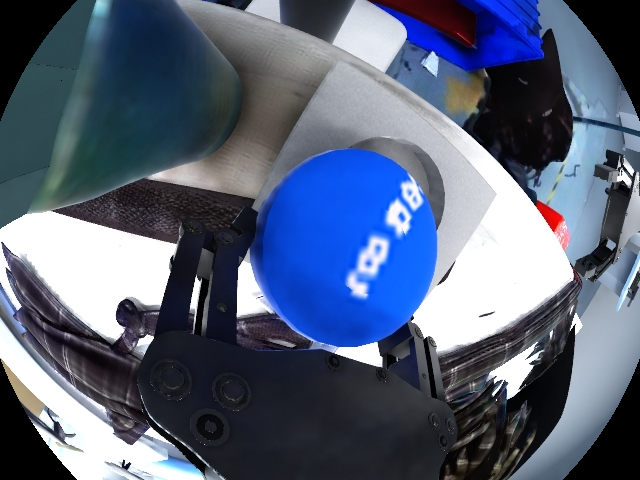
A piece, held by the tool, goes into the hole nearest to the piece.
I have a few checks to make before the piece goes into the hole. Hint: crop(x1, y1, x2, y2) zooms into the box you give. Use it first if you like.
crop(130, 20, 520, 410)
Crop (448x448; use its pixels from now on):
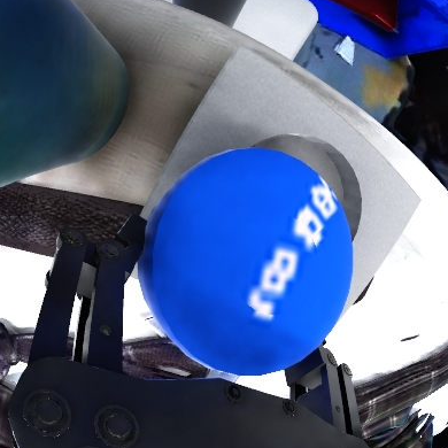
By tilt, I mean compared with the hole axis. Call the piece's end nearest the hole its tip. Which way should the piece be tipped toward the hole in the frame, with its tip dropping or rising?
rising
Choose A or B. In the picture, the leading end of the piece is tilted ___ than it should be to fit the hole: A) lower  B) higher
A
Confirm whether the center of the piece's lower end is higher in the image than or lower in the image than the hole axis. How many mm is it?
10.9 mm lower
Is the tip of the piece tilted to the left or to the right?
The tip is tilted to the left.
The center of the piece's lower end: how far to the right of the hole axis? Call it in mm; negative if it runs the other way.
-32.2
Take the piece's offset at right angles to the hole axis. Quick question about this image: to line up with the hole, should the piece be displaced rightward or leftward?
It should be displaced rightward.
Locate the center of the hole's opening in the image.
(294, 217)
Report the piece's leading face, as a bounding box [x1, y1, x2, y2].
[137, 170, 308, 352]
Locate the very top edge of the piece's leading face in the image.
(220, 168)
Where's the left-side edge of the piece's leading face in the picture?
(136, 269)
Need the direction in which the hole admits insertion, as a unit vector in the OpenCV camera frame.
[-0.13, -0.41, 0.90]
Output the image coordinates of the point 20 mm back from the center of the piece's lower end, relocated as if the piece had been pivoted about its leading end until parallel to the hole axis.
(245, 289)
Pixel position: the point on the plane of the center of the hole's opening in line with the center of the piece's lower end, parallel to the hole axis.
(225, 242)
